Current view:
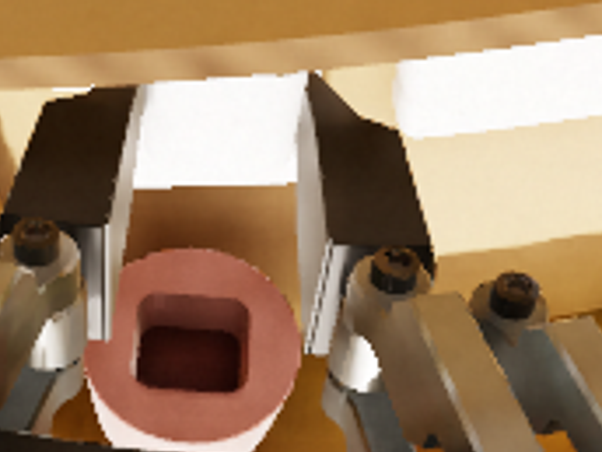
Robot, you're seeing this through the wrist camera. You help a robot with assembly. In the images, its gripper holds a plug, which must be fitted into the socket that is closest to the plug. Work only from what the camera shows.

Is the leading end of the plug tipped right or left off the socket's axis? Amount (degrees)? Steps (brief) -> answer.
Leading end at (218, 126)
10 mm back along its center line: (222, 91)
If it were straight, that would be at (222, 95)
The difference has a component of 1.1 px left
At about 5.57 px/mm, that's 1.1 / 5.57 = 0.2 mm
Its rear end leans asin(0.2 / 10) = 1° that way, so its leading end points right
=> right, 1 degree

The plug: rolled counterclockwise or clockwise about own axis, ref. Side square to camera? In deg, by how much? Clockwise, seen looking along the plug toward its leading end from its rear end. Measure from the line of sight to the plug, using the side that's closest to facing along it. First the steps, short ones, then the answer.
Across its leading end, its midline runs from (149, 121) to (287, 130)
Square to the camera, that would run from (150, 119) to (287, 132)
So it's rolled about 2° counterclockwise
=> counterclockwise, 2 degrees

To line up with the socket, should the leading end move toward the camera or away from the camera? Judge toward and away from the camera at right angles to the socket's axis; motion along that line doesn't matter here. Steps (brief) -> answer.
Leading end at (218, 126), socket at (191, 342)
Gap along the axis ≈ 70.0 mm
Pushed straight in, it lands at (199, 273)
Its miss has a component of 69.5 px away from the camera
Scale that way ≈ 3.54 px/mm
Offset = 69.5 / 3.54 = 19.6 mm
=> toward

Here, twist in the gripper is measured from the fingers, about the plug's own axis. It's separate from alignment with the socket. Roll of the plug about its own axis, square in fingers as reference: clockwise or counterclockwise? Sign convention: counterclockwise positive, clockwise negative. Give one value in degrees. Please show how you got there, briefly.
Across its leading end, its midline runs from (149, 121) to (287, 130)
Square in the fingers, that would run from (149, 120) to (287, 131)
So it's rolled about 1° counterclockwise
=> 1

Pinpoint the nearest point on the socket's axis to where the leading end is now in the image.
(208, 217)
